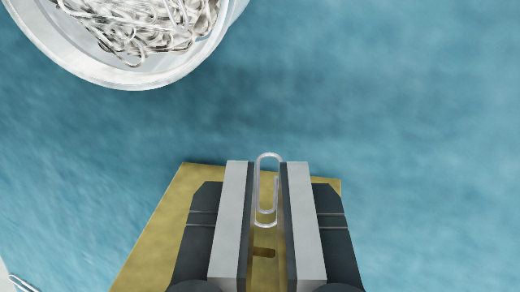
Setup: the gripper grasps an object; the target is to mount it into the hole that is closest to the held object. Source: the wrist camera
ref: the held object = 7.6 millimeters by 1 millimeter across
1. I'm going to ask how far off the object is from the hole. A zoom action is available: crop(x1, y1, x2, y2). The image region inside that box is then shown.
crop(180, 102, 370, 292)
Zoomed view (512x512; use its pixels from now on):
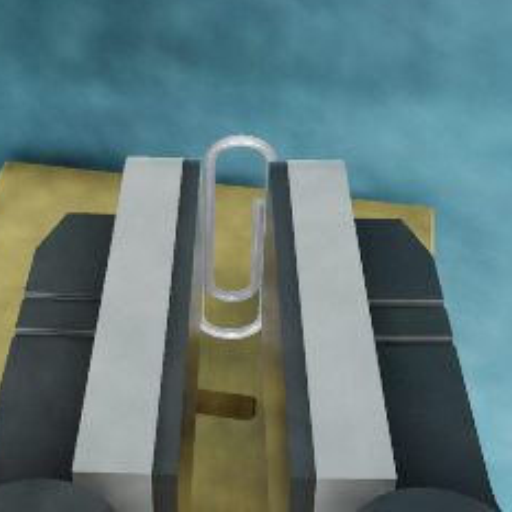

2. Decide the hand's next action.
Tilt the object's rear end 10 deg away from the camera, pivoting on its leading end. Roll it 9 deg clockwise, as seen from its rear end. Move the object 0.0019 m left and 0.0016 m away from the camera. Then slide it straight in.
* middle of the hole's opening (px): (211,403)
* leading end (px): (230,336)
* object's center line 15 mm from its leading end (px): (233,242)
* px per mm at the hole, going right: 8.9
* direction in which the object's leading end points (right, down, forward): [-0.01, 0.74, 0.67]
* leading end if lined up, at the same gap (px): (212,325)
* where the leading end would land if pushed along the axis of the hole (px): (228,414)
